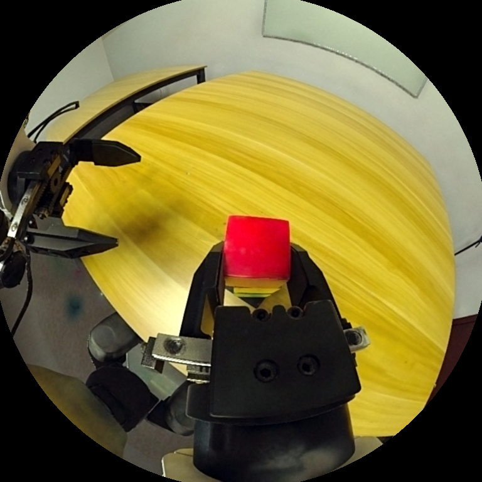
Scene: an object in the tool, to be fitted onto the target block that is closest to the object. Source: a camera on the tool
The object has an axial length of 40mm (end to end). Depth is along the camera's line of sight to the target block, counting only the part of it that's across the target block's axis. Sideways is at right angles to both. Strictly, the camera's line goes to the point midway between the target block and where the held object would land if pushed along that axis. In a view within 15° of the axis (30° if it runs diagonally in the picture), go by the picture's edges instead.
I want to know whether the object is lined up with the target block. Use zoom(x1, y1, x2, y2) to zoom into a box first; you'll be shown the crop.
zoom(200, 200, 310, 310)
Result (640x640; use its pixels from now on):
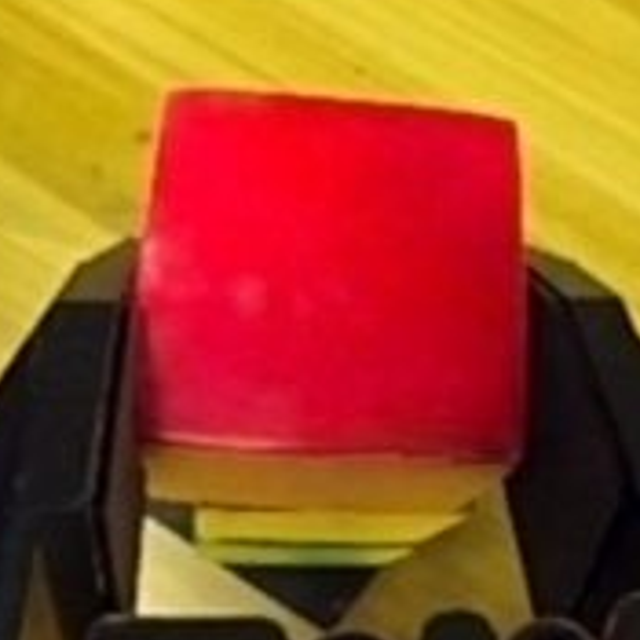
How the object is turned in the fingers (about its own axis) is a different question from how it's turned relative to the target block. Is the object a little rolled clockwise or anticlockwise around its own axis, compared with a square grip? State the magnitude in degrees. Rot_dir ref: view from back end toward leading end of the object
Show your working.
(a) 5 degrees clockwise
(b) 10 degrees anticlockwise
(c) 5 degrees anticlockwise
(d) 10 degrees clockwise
Across its leading end, its midline runs from [163, 356] to [448, 380]
Square in the fingers, that would run from [162, 368] to [448, 368]
So it's rolled about 5° clockwise
Answer: a
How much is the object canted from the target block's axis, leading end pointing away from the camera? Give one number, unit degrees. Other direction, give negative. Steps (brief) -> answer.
Leading end at [307, 369]
30 mm back along its center line: [331, 298]
If it were straight, that would be at [335, 296]
The difference has a component of 3.2 px nearer to the camera
At about 8.62 px/mm, that's 3.2 / 8.62 = 0.4 mm
Its back end leans asin(0.4 / 30) = 1° that way, so its leading end points further from the camera
Answer: 1
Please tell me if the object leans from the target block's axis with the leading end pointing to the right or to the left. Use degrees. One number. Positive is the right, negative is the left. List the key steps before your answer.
Leading end at [307, 369]
30 mm back along its center line: [331, 298]
If it were straight, that would be at [335, 296]
The difference has a component of 3.5 px to the left
At about 9.2 px/mm, that's 3.5 / 9.2 = 0.4 mm
Its back end leans asin(0.4 / 30) = 1° that way, so its leading end points to the right
Answer: 1
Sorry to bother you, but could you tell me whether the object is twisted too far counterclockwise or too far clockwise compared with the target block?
Clockwise
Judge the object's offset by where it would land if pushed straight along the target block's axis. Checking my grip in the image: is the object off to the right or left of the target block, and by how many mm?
Left, 4.6 mm
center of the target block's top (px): [339, 379]
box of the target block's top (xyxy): [194, 246, 480, 515]
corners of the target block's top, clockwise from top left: [203, 246], [466, 254], [480, 515], [194, 514]
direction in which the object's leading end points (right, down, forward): [-0.02, 0.38, 0.92]
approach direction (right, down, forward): [-0.04, 0.39, 0.92]
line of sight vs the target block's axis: 17 degrees
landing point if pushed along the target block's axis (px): [306, 372]
